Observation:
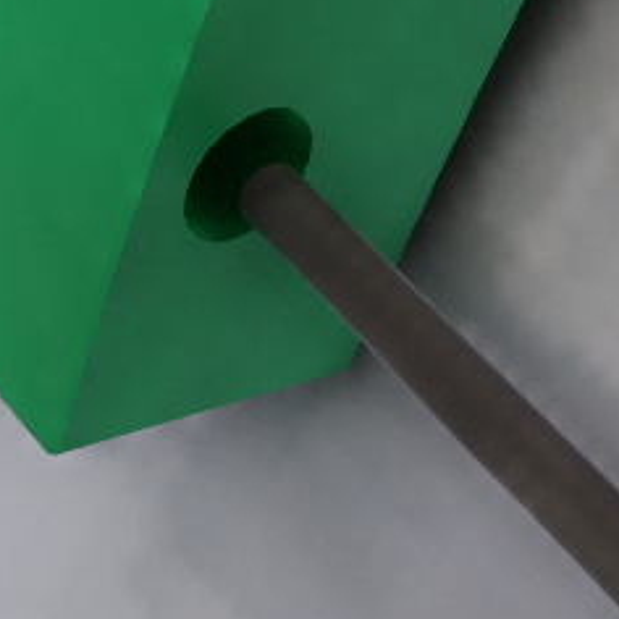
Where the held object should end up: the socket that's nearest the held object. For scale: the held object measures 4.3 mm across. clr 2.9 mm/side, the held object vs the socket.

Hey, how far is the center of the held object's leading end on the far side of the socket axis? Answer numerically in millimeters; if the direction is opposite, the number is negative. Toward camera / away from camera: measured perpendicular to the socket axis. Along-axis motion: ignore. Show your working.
Leading end at (268, 191), socket at (249, 176)
Gap along the axis ≈ 1.4 mm
Pushed straight in, it lands at (254, 179)
Its miss has a component of 6.2 px away from the camera
Scale that way ≈ 8.86 px/mm
Offset = 6.2 / 8.86 = 0.7 mm
So: +0.7
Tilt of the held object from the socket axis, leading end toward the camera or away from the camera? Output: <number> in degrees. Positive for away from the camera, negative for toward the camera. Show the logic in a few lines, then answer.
Leading end at (268, 191)
30 mm back along its center line: (577, 506)
If it were straight, that would be at (611, 501)
The difference has a component of 17.7 px toward the camera
At about 4.95 px/mm, that's 17.7 / 4.95 = 3.6 mm
Its back end leans asin(3.6 / 30) = 7° that way, so its leading end points away from the camera
So: +7
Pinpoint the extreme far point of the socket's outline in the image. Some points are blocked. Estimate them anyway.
(282, 205)
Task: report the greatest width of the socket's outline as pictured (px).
161 px
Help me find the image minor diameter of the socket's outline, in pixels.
91 px
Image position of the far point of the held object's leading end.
(284, 206)
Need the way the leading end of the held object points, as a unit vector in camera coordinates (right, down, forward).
[-0.63, -0.64, 0.44]
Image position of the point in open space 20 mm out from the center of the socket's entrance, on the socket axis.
(464, 370)
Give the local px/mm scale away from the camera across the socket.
8.9
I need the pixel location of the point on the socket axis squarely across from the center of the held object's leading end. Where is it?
(263, 188)
